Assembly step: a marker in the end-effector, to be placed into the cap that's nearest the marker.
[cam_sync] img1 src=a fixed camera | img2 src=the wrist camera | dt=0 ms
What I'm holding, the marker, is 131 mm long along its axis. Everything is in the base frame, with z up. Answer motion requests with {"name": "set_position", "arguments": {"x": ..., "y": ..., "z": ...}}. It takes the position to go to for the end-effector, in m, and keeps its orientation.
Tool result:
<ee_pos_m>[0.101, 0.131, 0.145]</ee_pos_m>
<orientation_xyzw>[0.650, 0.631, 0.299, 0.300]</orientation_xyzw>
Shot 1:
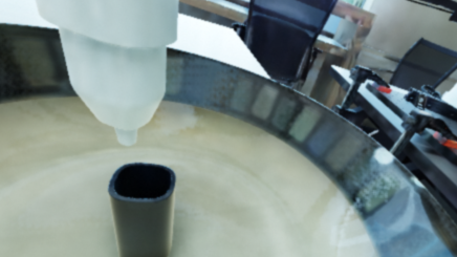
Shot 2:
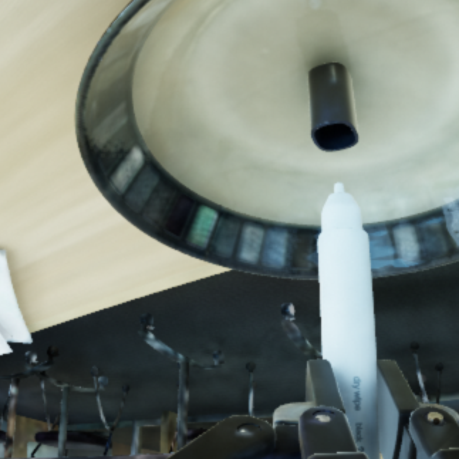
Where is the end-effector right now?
[0.101, 0.131, 0.145]
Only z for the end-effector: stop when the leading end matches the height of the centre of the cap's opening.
{"name": "set_position", "arguments": {"x": 0.101, "y": 0.131, "z": 0.127}}
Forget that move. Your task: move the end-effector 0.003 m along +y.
{"name": "set_position", "arguments": {"x": 0.101, "y": 0.134, "z": 0.145}}
